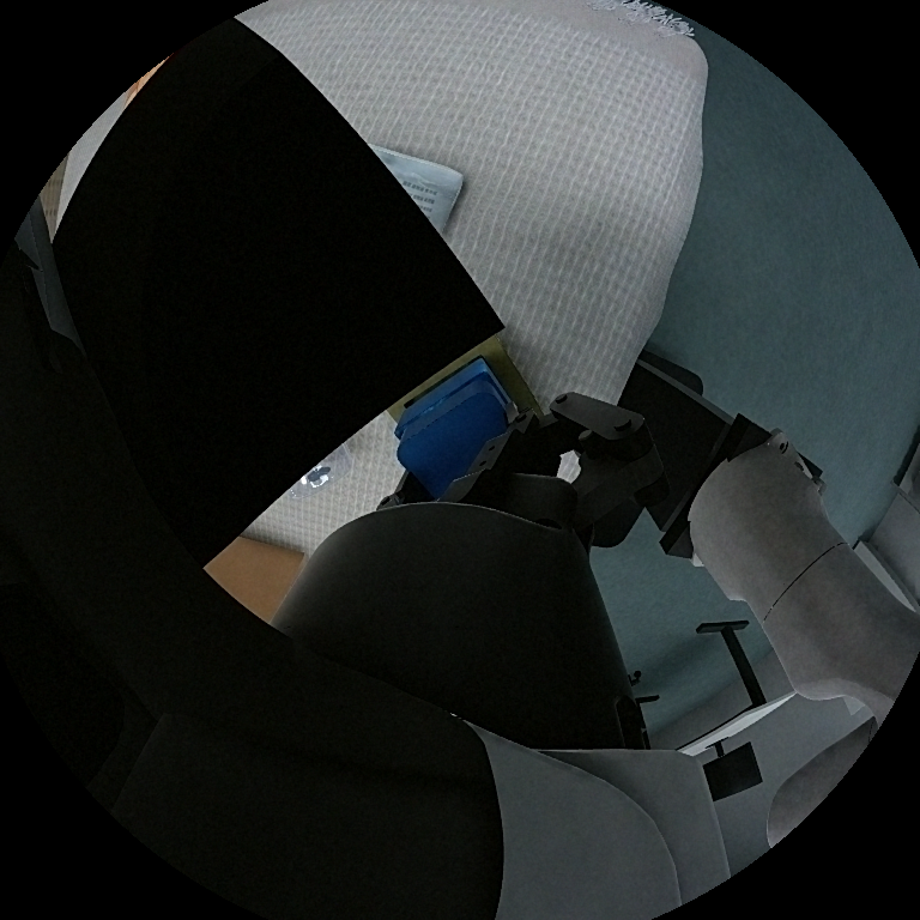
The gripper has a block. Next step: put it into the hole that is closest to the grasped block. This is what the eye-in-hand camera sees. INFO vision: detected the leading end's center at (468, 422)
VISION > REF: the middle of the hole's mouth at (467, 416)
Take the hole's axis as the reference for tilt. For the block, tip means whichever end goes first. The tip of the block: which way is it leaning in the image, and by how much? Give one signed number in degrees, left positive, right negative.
2°
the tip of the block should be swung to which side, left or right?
right
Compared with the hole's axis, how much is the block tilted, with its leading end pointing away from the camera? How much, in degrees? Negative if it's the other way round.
1
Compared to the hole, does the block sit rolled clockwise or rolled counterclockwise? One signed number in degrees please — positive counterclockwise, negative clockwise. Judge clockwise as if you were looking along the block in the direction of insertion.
1
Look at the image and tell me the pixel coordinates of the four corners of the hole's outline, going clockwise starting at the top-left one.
(402, 404), (481, 353), (529, 429), (455, 471)
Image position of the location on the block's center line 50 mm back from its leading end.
(470, 456)
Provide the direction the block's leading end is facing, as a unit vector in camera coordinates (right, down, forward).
[0.00, -0.47, 0.88]
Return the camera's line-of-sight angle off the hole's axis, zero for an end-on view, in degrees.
22 degrees
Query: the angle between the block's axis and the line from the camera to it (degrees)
22 degrees
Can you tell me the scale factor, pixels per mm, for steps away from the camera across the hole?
1.3
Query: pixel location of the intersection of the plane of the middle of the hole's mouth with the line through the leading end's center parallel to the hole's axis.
(468, 416)
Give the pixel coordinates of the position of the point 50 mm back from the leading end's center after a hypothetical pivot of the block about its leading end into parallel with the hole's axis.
(467, 458)
